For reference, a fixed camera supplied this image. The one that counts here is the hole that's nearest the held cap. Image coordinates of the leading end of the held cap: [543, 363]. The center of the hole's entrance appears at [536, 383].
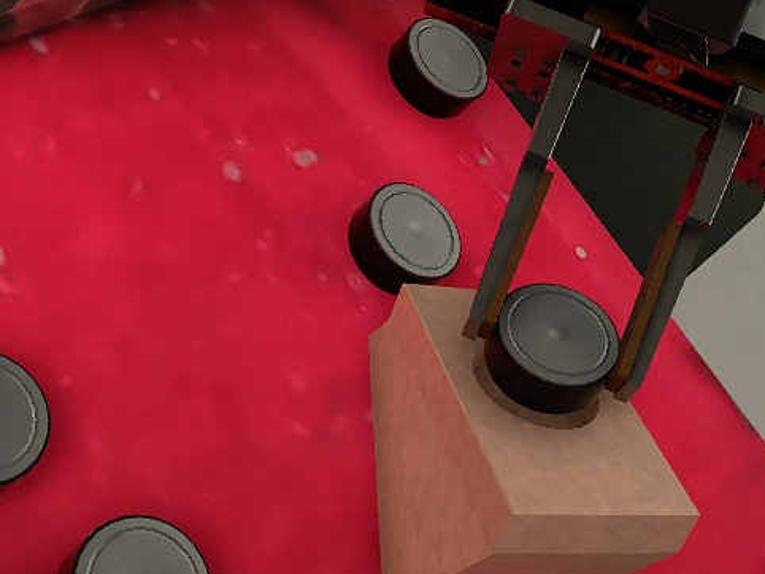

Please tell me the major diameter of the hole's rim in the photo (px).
136
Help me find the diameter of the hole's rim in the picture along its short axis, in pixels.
74
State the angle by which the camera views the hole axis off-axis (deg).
57
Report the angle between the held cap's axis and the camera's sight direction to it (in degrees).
41
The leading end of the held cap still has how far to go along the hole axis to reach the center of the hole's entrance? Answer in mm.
6.4 mm
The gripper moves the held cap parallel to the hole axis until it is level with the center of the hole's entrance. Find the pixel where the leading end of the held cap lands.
[534, 381]
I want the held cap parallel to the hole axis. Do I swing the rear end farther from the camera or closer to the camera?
farther
